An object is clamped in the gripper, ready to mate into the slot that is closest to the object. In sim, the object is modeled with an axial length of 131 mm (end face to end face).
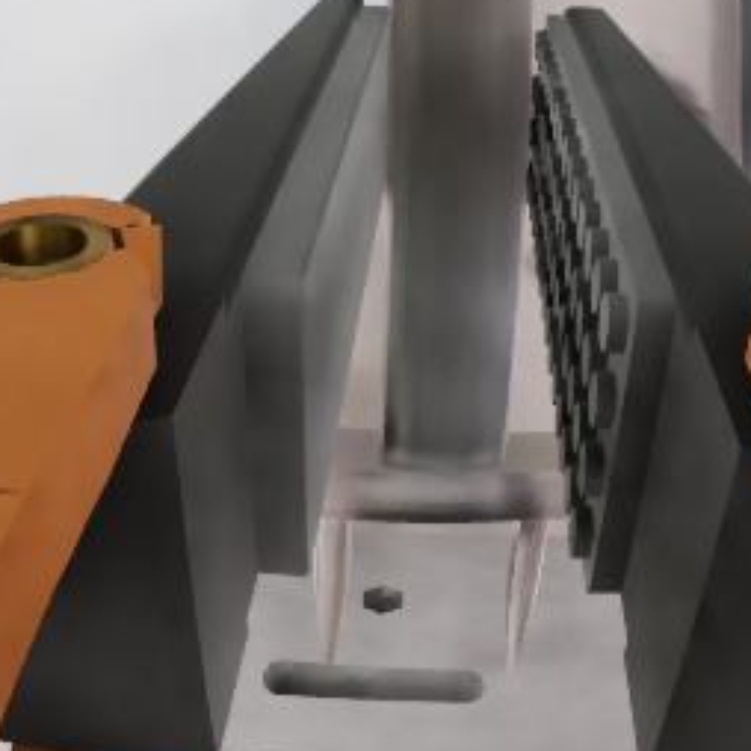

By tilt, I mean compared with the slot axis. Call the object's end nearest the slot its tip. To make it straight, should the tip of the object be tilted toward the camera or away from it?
The tip should be tilted 4° away from the camera.

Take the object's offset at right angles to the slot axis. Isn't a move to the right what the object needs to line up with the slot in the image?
No

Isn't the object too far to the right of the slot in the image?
Yes
